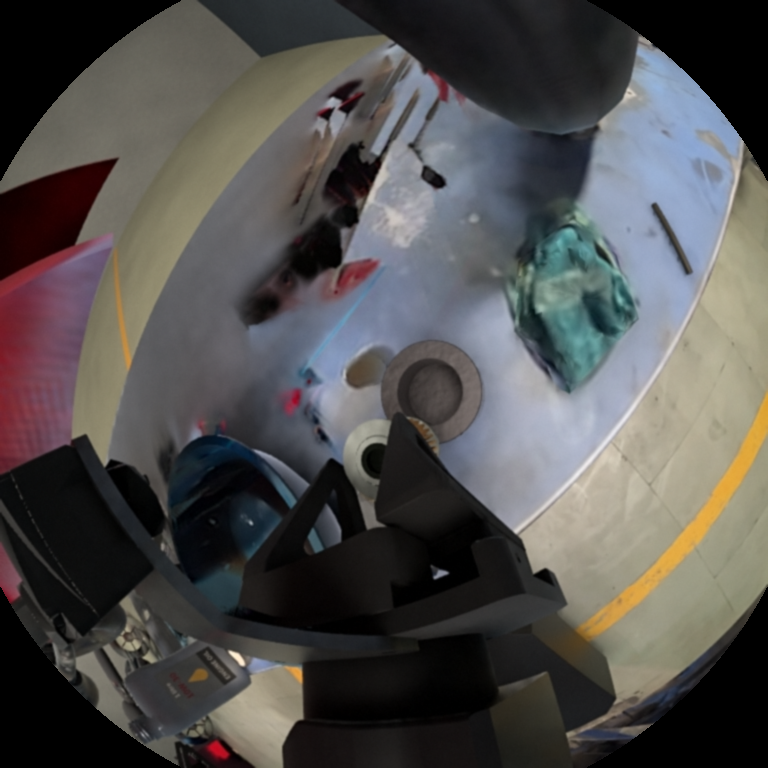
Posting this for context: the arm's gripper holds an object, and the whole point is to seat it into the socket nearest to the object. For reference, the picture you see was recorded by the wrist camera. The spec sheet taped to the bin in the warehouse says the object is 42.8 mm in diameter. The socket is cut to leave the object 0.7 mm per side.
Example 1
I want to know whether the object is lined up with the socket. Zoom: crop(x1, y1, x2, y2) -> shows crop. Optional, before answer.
crop(300, 270, 570, 540)
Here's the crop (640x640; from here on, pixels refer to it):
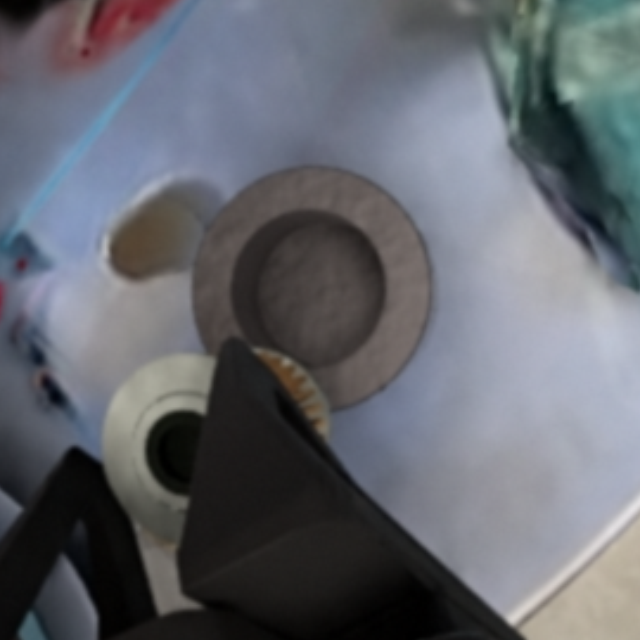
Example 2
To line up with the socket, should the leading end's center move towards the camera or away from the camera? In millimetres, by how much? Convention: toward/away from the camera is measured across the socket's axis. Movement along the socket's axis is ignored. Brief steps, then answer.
Leading end at [255, 425], socket at [306, 288]
Gap along the axis ≈ 2.2 mm
Pushed straight in, it lands at [258, 424]
Its miss has a component of 63.4 px away from the camera
Scale that way ≈ 3.48 px/mm
Offset = 63.4 / 3.48 = 18.2 mm
Answer: Towards, 18.2 mm
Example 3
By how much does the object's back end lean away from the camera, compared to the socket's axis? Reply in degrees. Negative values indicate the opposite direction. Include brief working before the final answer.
If it were straight, the object would be seen about 20° from end-on
It's seen about 19° from end-on
Its back end leans 20 - 19 = 1° towards the camera, so its leading end points away from the camera
Answer: -1
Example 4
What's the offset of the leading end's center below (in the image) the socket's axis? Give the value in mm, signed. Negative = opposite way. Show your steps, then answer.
Leading end at [255, 425], socket at [306, 288]
Gap along the axis ≈ 2.2 mm
Pushed straight in, it lands at [258, 424]
Its miss has a component of 129.2 px down in the image
Scale that way ≈ 3.62 px/mm
Offset = 129.2 / 3.62 = 35.7 mm
Answer: +35.7
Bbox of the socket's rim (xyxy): [230, 209, 385, 369]
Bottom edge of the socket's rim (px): [315, 369]
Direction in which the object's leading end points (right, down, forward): [0.38, 0.08, 0.92]
